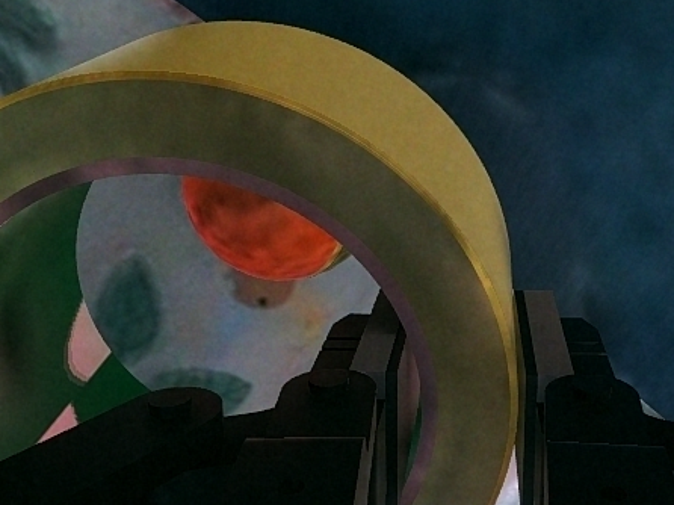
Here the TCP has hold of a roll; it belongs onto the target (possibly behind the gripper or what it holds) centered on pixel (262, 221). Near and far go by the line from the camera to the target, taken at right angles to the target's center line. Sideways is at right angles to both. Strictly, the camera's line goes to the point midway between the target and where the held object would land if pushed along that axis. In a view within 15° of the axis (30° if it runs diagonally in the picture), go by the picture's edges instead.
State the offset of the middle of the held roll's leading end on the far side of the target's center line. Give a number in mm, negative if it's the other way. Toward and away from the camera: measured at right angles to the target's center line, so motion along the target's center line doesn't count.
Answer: 1.9

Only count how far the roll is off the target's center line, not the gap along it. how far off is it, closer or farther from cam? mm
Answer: farther, 1.9 mm

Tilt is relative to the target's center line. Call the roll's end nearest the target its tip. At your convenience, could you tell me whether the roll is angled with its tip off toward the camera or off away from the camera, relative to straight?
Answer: Away

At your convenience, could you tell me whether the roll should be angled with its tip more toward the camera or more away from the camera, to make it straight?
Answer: Toward

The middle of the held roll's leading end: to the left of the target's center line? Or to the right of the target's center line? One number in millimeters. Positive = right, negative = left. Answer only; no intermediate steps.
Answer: 4.4

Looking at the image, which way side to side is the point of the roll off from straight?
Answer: Right
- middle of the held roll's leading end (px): [258, 273]
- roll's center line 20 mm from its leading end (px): [230, 319]
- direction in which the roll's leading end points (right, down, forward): [0.01, -0.29, 0.96]
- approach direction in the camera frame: [0.00, -0.35, 0.94]
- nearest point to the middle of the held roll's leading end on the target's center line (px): [242, 257]
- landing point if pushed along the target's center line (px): [276, 236]
